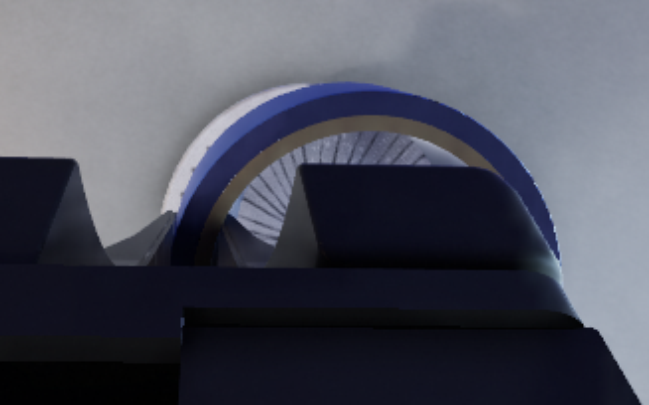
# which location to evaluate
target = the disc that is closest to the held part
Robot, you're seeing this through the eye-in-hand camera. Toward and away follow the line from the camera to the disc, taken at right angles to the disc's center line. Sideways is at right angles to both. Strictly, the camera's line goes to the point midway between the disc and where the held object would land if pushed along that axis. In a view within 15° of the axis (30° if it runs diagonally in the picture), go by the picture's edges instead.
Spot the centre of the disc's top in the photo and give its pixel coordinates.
(316, 243)
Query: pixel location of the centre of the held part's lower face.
(344, 247)
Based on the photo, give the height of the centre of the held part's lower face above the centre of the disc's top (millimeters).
21.3 mm
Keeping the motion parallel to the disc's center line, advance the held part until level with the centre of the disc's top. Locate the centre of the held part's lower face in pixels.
(331, 228)
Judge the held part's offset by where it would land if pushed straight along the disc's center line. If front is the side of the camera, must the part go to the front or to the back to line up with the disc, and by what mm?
To the back, 1.4 mm.
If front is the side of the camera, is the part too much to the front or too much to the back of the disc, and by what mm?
Too much to the front, 1.4 mm.
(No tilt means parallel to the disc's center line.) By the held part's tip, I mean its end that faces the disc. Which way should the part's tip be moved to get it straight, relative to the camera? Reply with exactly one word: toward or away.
away
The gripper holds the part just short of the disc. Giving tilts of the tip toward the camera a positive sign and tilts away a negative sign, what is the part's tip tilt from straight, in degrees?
+6°
